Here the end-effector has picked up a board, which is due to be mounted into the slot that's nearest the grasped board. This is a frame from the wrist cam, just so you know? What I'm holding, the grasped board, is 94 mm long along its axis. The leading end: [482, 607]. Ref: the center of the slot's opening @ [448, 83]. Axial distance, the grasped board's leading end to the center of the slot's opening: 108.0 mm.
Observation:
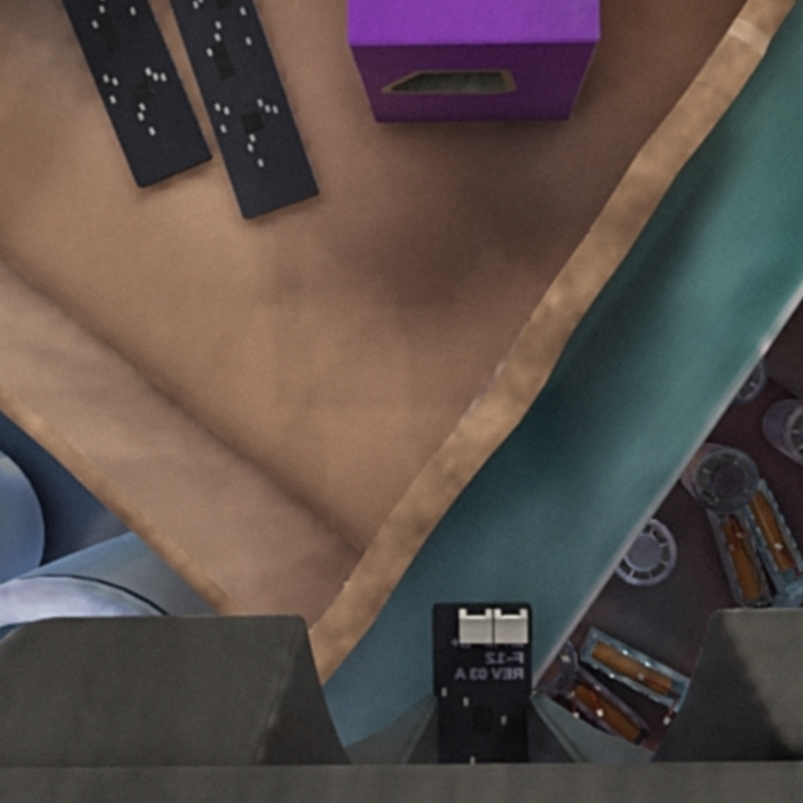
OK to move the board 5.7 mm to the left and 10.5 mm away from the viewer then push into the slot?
No. Tilt the board's rear end 10° toward the viewer, pivoting on its leading end. Then make that move, and slide it straight in.
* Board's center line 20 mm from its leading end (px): [482, 704]
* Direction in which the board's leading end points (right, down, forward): [-0.01, -0.99, -0.12]
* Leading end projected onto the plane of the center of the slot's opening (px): [475, 61]
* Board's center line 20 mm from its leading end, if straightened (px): [483, 713]
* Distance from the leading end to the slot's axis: 11.9 mm
